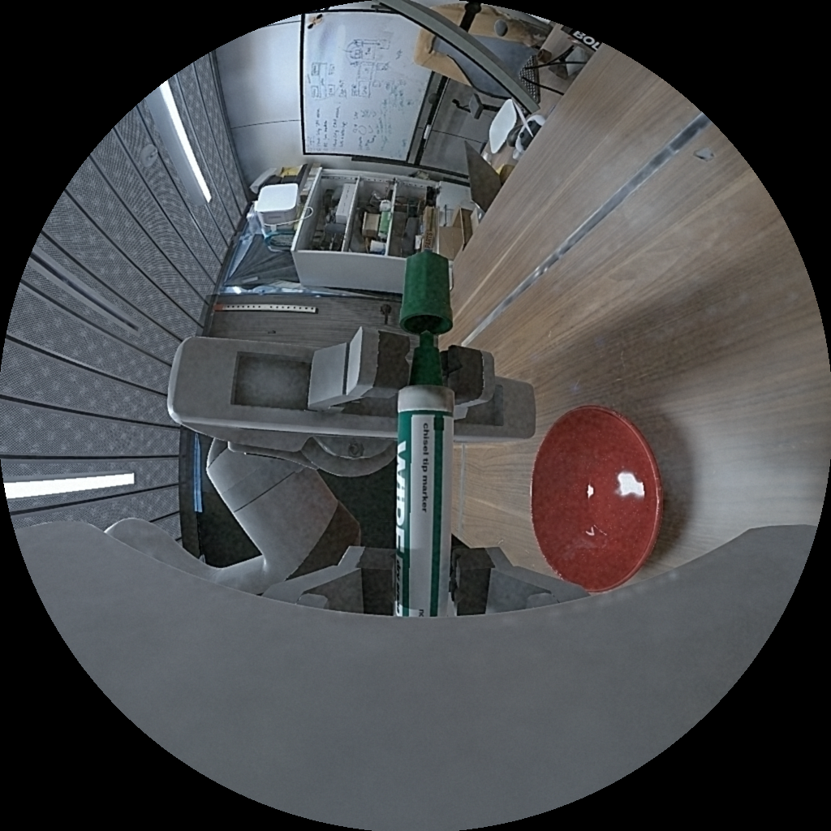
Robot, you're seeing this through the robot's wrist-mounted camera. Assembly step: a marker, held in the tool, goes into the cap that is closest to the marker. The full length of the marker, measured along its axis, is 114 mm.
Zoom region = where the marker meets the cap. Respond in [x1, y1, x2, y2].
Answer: [330, 260, 500, 430]
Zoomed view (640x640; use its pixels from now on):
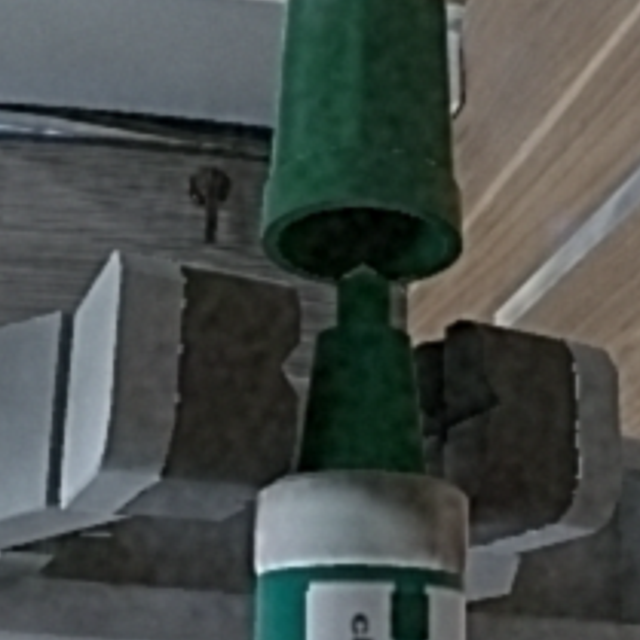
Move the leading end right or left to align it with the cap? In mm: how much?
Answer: 0 mm
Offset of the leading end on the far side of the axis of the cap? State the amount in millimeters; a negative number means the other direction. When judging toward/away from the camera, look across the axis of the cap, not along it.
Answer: -2
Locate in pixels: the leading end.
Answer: (363, 263)
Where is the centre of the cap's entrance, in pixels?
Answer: (361, 246)
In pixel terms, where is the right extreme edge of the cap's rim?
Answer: (447, 249)
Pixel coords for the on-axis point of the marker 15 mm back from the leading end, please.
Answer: (362, 432)
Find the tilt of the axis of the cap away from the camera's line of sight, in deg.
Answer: 63°
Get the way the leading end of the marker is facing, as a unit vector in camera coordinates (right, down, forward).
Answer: [0.02, -0.99, 0.12]
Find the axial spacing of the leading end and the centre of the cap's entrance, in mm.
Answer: 3 mm
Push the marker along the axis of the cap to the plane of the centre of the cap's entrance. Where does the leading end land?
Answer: (364, 235)
